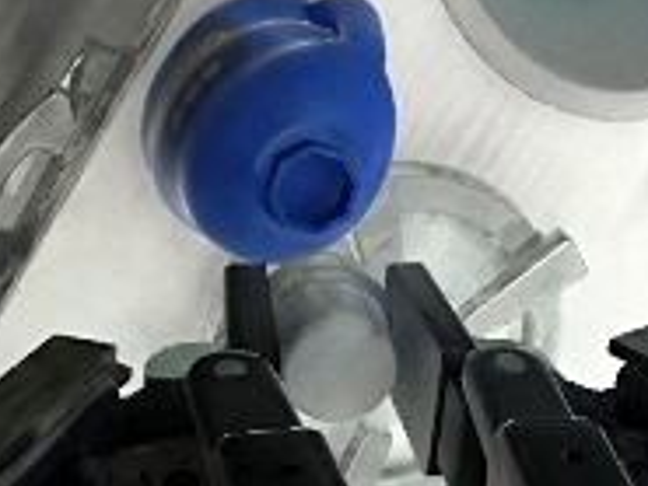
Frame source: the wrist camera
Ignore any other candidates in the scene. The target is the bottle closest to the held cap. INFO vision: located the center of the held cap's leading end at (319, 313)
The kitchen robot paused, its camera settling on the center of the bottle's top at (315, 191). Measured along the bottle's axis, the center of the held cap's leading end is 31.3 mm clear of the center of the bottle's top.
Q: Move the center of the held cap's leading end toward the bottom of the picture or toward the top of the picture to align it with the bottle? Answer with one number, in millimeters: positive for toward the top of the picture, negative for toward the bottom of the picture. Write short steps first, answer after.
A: Leading end at (319, 313), bottle at (315, 191)
Gap along the axis ≈ 31.3 mm
Pushed straight on, it lands at (284, 255)
Its miss has a component of 63.4 px toward the bottom of the picture
Scale that way ≈ 4.56 px/mm
Offset = 63.4 / 4.56 = 13.9 mm
So: 13.9
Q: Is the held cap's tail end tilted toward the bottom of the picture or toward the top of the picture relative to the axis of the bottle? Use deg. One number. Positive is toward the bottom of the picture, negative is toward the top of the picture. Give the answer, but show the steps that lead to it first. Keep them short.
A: Leading end at (319, 313)
20 mm back along its center line: (337, 363)
If it were straight, that would be at (348, 360)
The difference has a component of 2.7 px toward the bottom of the picture
At about 5.53 px/mm, that's 2.7 / 5.53 = 0.5 mm
Its tail end leans asin(0.5 / 20) = 1° that way, so its leading end points toward the top of the picture
So: 1
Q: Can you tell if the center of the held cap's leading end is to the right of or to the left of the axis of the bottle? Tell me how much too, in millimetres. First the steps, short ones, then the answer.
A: Leading end at (319, 313), bottle at (315, 191)
Gap along the axis ≈ 31.3 mm
Pushed straight on, it lands at (284, 255)
Its miss has a component of 28.9 px to the left
Scale that way ≈ 4.66 px/mm
Offset = 28.9 / 4.66 = 6.2 mm
So: Left, 6.2 mm
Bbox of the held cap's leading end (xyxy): [251, 250, 386, 372]
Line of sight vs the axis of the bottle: 21 degrees
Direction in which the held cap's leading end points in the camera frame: [-0.01, -0.32, 0.95]
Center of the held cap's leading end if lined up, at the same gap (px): (357, 239)
